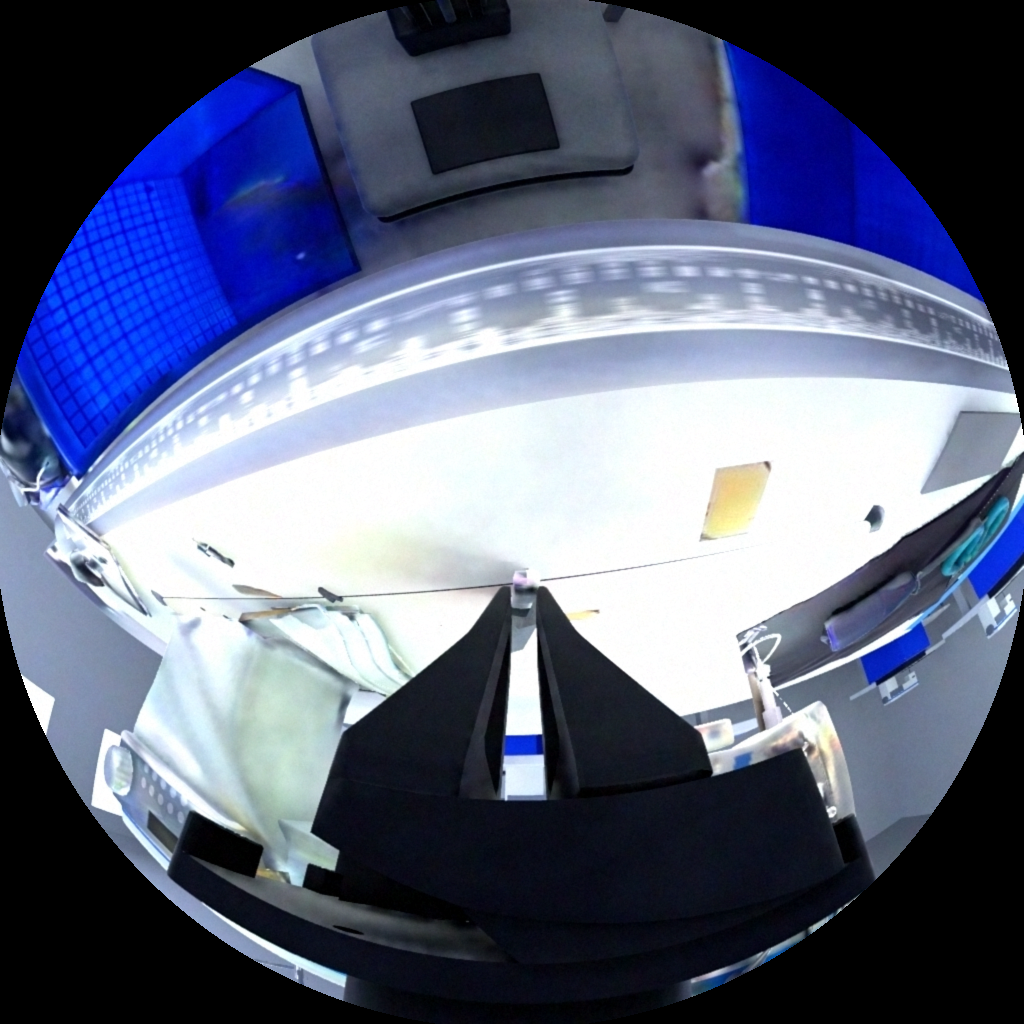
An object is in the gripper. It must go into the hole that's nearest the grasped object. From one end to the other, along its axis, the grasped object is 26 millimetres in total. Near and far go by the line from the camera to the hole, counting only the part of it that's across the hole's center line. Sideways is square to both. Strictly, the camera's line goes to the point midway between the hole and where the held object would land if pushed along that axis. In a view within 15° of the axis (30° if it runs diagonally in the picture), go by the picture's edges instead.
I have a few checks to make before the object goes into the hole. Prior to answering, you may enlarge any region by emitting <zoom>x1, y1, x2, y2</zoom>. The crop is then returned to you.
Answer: <zoom>470, 540, 590, 660</zoom>
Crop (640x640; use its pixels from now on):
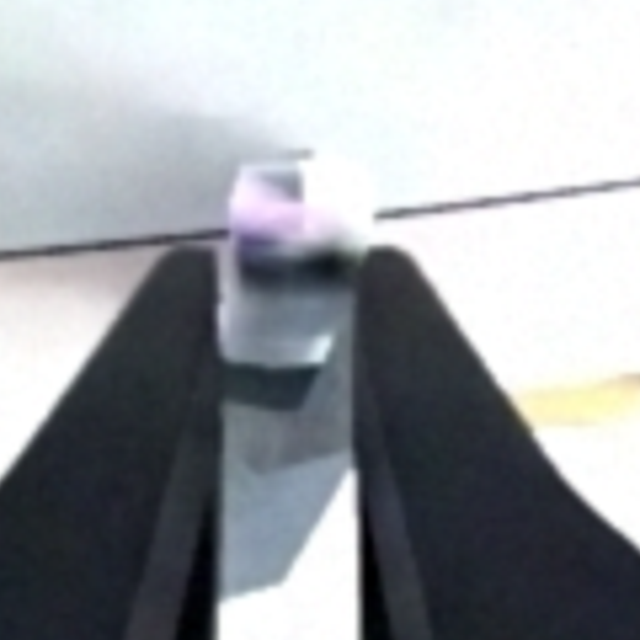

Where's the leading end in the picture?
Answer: [273, 332]

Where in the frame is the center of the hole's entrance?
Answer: [274, 374]

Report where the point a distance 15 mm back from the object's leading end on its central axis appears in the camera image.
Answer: [288, 263]

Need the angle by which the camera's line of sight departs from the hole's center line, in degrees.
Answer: 30

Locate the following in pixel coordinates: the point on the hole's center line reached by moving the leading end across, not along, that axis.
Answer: [276, 369]

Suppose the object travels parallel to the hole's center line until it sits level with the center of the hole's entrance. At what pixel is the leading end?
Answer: [271, 337]

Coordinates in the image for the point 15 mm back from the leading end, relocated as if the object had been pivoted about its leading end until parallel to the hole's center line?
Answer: [325, 211]

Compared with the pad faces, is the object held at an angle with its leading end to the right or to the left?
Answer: left

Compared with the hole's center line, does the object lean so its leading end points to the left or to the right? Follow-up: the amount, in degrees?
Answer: 3° right

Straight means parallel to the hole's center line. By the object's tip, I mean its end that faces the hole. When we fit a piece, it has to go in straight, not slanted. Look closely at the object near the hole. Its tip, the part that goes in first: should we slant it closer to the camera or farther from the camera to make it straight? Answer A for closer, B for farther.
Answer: A

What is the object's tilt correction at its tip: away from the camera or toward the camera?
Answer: The tip needs 16° toward the camera.

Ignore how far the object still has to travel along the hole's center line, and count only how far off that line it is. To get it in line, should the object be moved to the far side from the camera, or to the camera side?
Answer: To the camera side, 2.5 mm.

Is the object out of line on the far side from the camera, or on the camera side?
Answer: On the far side from the camera, 2.5 mm.

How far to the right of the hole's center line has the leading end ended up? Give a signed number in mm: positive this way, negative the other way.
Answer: -1.2

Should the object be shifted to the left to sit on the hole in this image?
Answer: No
